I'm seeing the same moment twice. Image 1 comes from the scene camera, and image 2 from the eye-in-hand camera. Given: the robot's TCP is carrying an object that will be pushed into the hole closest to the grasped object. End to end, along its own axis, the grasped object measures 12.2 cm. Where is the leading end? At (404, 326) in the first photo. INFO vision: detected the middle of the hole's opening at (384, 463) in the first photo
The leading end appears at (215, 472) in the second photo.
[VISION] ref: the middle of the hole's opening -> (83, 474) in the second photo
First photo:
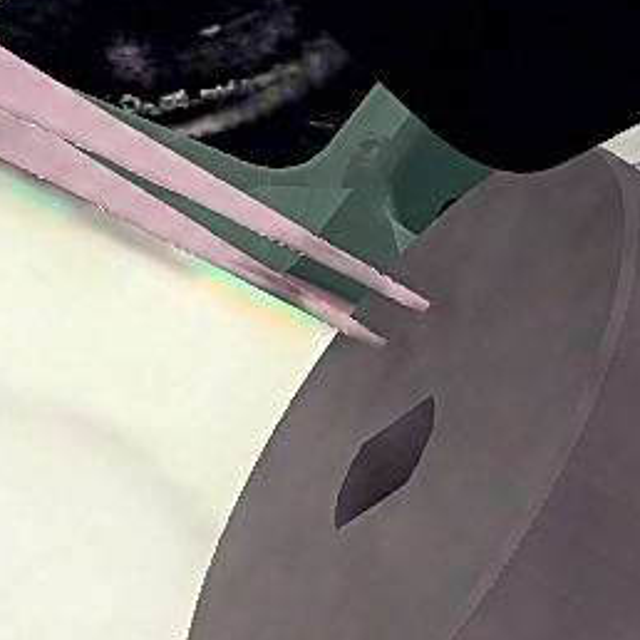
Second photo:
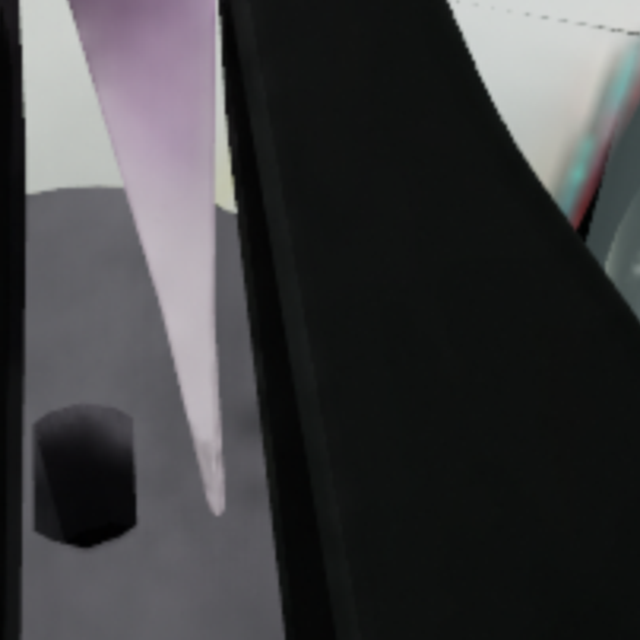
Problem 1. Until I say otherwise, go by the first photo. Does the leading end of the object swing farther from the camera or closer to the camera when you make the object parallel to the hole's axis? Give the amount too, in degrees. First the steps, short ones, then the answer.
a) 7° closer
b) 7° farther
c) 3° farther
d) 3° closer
Leading end at (404, 326)
20 mm back along its center line: (121, 170)
If it were straight, that would be at (131, 160)
The difference has a component of 3.7 px farther from the camera
At about 3.72 px/mm, that's 3.7 / 3.72 = 1.0 mm
Its tail end leans asin(1.0 / 20) = 3° that way, so its leading end points closer to the camera
So: c
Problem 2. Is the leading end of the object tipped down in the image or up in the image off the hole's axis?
up
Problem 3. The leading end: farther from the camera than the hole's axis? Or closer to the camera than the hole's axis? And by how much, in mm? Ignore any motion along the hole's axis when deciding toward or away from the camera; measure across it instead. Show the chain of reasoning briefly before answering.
The first photo: leading end at (404, 326), hole at (384, 463)
The second photo: leading end at (215, 472), hole at (83, 474)
Let g be the gap along the axis, d the offset away from the first photo's camera, and s the offset downward in the first photo
s ≈ -7.6 mm
In the first photo it looks 3.3 mm out along the axis: 0.94 g + 0.35 d + 0.01 s = 3.3
In the second photo it looks 8.2 mm across the axis (right is positive): 0.78 d - 0.63 s = 8.2
Solving: g = 2.0 mm, d = 4.4 mm
So: farther, 4.4 mm
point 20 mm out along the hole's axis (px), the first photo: (107, 298)
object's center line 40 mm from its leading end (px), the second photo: (157, 88)
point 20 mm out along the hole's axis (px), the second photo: (46, 321)
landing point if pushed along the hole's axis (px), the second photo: (217, 486)
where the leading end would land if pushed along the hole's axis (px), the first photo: (429, 342)
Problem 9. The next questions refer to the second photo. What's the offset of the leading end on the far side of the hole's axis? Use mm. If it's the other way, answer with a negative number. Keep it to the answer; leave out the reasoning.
-2.7
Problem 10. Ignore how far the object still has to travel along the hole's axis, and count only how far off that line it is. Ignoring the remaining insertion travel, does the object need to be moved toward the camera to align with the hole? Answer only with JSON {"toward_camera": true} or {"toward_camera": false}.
{"toward_camera": false}
